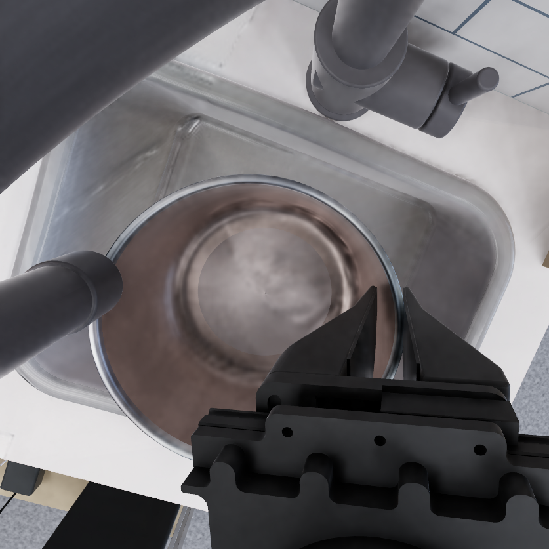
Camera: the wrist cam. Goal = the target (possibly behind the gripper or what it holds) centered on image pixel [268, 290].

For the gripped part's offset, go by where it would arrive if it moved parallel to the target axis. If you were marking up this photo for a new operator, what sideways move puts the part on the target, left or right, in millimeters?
Right, 1.0 mm
